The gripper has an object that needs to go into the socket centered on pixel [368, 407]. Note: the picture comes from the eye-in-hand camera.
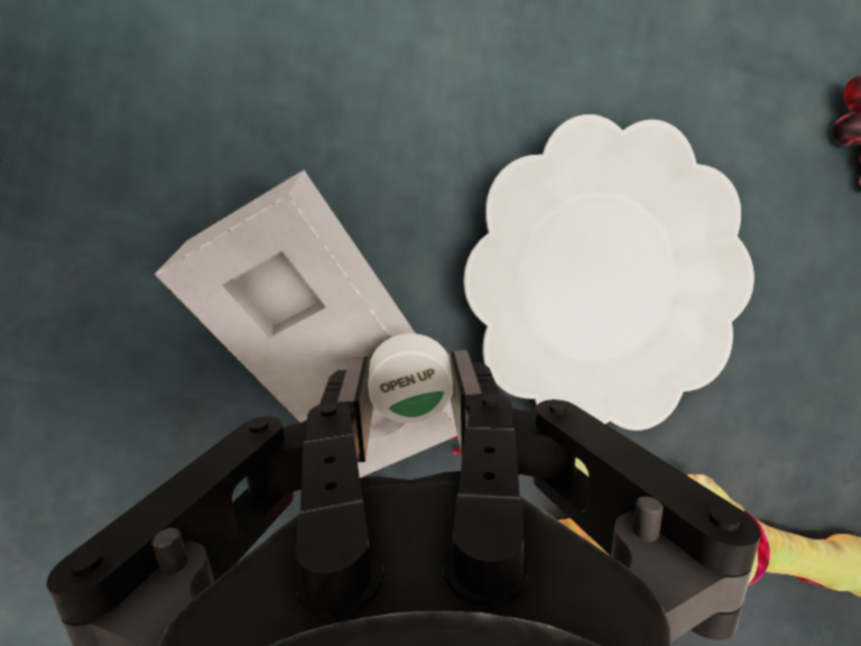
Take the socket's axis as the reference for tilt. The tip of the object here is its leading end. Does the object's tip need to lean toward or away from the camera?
It needs to lean toward the camera.

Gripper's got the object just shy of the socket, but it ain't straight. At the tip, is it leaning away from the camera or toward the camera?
Away

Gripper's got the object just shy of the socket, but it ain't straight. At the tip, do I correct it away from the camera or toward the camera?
Toward

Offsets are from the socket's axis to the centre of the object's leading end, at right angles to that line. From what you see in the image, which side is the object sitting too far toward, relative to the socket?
The right

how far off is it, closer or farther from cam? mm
closer, 26 mm

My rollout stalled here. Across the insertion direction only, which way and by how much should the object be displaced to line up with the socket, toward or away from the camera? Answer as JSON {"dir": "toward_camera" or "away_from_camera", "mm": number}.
{"dir": "away_from_camera", "mm": 26}

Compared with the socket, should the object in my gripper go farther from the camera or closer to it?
It should go farther from the camera.
